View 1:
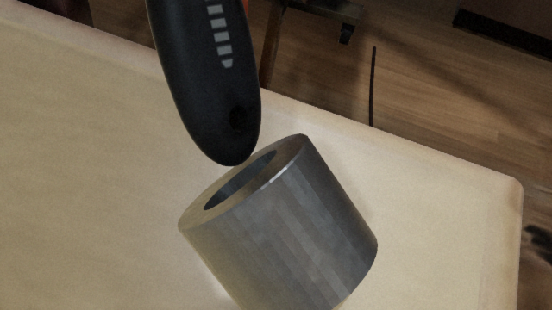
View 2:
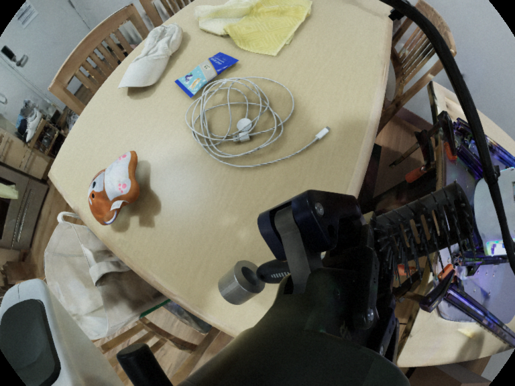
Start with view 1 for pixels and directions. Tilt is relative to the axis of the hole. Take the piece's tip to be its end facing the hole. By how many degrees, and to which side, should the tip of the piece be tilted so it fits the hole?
20.9° to the right
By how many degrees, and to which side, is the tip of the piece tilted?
20.9° to the left
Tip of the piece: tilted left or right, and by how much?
Left by 20.9°
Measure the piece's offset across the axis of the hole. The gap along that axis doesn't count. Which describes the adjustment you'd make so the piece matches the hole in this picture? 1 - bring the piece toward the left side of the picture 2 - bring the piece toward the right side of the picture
1
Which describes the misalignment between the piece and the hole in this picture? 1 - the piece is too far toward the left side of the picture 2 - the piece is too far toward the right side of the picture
2
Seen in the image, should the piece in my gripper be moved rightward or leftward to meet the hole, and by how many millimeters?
Leftward, 1.4 mm
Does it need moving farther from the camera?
No.
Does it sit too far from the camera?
Yes.
